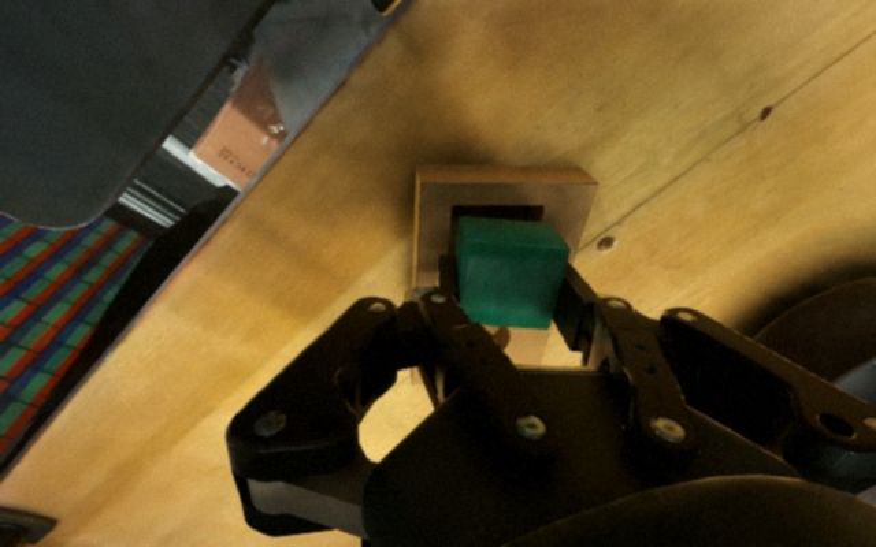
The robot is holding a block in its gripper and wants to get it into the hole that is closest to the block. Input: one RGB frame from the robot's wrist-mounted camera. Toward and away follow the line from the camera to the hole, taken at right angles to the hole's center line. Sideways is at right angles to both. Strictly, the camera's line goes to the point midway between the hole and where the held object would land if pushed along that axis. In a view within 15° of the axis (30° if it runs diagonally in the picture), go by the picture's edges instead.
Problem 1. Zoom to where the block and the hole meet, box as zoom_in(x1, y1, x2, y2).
zoom_in(420, 150, 580, 310)
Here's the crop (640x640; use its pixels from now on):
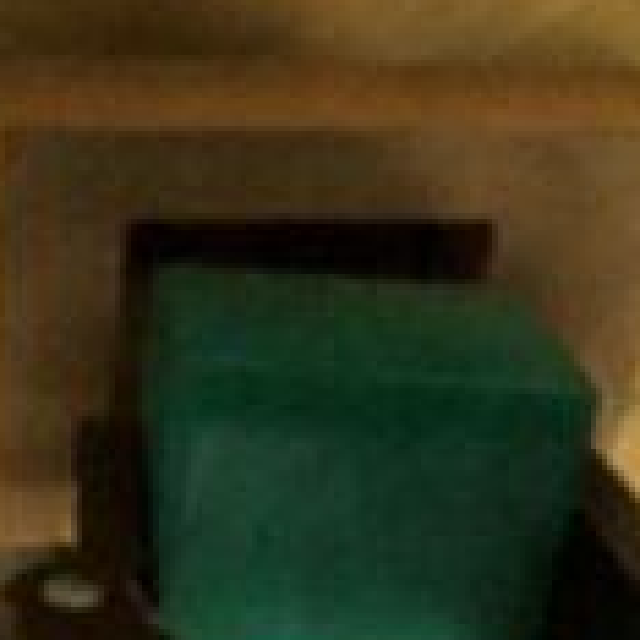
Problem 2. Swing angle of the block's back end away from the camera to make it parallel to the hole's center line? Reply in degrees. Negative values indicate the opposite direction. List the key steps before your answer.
Leading end at (314, 431)
20 mm back along its center line: (347, 520)
If it were straight, that would be at (365, 542)
The difference has a component of 25.6 px towards the camera
At about 7.56 px/mm, that's 25.6 / 7.56 = 3.4 mm
Its back end leans asin(3.4 / 20) = 10° that way, so its leading end points away from the camera
Answer: +10
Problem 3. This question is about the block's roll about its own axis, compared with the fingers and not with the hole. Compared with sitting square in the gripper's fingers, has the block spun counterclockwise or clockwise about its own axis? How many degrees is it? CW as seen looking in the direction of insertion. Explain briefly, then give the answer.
Across its leading end, its midline runs from (135, 419) to (490, 443)
Square in the fingers, that would run from (134, 425) to (491, 437)
So it's rolled about 2° clockwise
Answer: 2° clockwise
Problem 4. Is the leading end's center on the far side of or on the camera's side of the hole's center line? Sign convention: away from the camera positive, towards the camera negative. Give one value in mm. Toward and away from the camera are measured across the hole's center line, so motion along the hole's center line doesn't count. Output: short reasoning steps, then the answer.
Leading end at (314, 431), hole at (289, 375)
Gap along the axis ≈ 10.8 mm
Pushed straight in, it lands at (290, 379)
Its miss has a component of 4.2 px away from the camera
Scale that way ≈ 7.05 px/mm
Offset = 4.2 / 7.05 = 0.6 mm
Answer: +0.6
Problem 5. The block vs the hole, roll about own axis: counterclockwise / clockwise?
Clockwise
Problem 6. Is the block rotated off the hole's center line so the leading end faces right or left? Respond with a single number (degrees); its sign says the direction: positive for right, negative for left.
+2
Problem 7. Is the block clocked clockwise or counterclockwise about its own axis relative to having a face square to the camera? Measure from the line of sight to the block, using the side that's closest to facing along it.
Clockwise
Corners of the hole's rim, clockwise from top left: (127, 219), (499, 220), (428, 507), (98, 516)
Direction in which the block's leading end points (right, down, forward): [-0.03, -0.47, 0.88]
